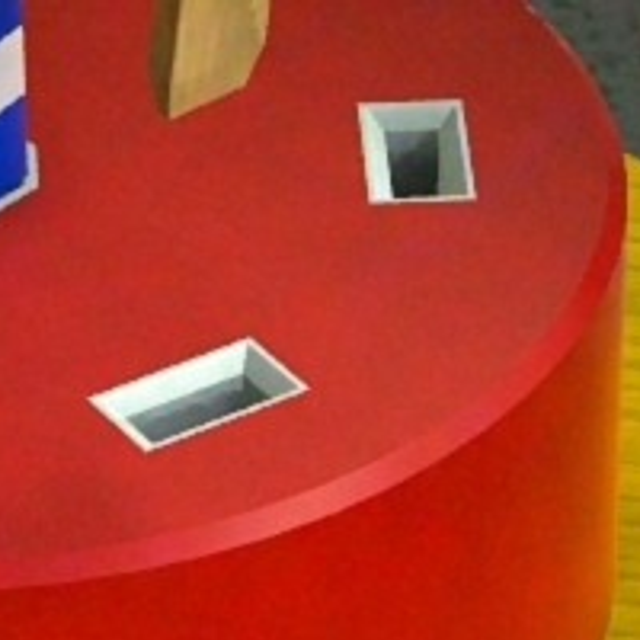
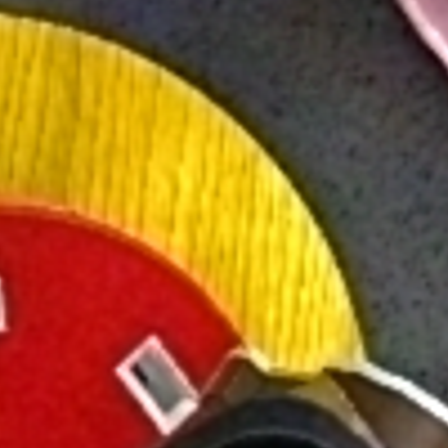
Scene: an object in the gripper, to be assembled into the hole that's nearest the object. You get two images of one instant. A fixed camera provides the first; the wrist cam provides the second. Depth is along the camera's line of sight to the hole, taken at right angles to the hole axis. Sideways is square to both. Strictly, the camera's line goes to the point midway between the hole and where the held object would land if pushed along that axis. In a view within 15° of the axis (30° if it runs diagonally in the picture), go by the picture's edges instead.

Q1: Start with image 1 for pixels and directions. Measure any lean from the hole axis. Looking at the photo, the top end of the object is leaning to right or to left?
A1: right
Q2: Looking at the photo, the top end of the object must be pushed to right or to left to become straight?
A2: left
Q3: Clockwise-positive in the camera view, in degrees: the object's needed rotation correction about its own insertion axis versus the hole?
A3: 10°
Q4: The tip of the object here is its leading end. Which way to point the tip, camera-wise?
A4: Toward the camera.
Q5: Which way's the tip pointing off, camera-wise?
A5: Away from the camera.
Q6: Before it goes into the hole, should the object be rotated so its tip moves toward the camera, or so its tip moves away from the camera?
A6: It should be rotated so its tip moves toward the camera.
